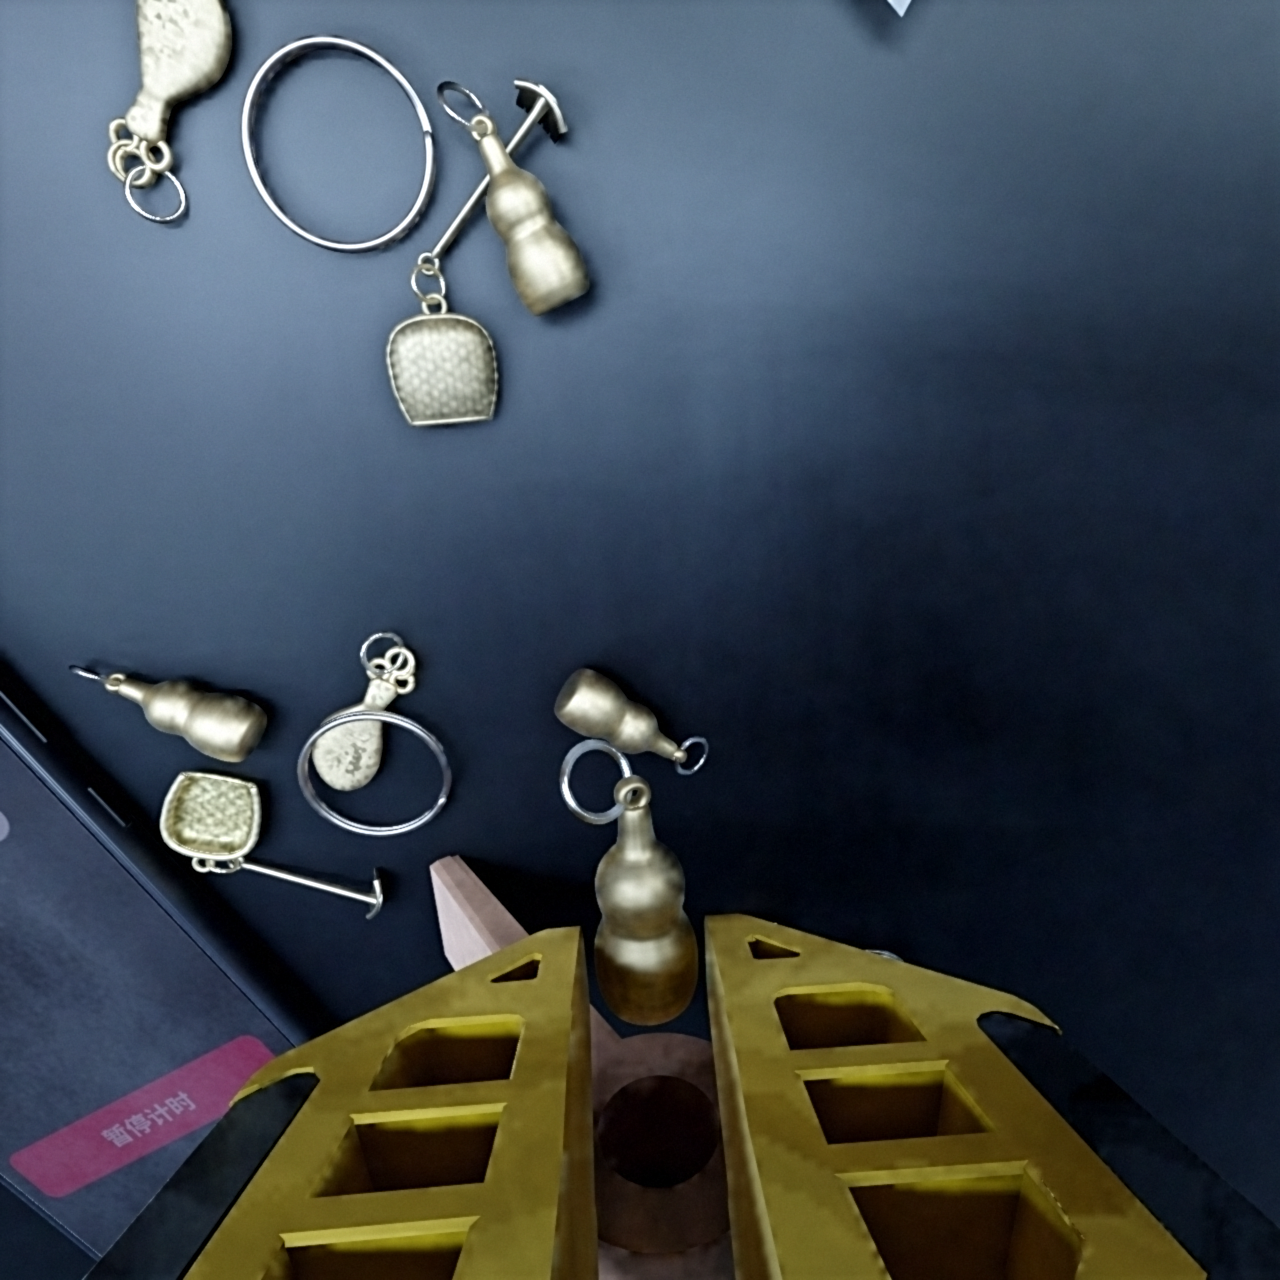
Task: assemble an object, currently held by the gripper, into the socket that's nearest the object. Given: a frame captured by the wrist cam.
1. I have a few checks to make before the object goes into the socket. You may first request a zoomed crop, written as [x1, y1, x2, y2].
[290, 560, 1010, 1280]
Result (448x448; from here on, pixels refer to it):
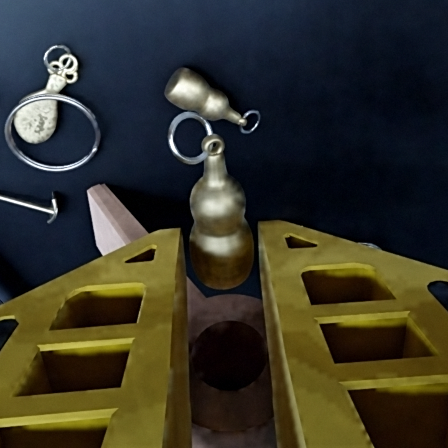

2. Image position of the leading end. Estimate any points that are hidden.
(223,270)

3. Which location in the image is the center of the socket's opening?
(229,352)

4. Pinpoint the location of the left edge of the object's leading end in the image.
(194,273)

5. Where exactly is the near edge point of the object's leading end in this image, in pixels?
(225,293)

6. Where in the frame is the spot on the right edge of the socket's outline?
(266,349)

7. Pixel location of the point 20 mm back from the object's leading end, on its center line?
(215,173)

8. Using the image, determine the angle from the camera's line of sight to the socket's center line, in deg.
39

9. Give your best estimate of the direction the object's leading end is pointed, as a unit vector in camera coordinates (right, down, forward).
[0.07, 0.95, 0.30]

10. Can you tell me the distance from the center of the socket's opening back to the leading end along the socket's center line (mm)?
23.1

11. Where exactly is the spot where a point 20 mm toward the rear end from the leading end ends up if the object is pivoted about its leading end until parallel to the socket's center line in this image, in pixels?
(216,174)

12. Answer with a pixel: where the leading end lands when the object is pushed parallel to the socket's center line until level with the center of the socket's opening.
(230,364)

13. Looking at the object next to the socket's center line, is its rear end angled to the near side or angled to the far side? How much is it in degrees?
1° to the far side

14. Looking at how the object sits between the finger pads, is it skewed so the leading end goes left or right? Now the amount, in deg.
1° right

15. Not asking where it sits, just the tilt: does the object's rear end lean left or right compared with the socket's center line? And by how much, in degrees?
1° left

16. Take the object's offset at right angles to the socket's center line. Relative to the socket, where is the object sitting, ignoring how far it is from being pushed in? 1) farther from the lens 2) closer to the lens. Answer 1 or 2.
2
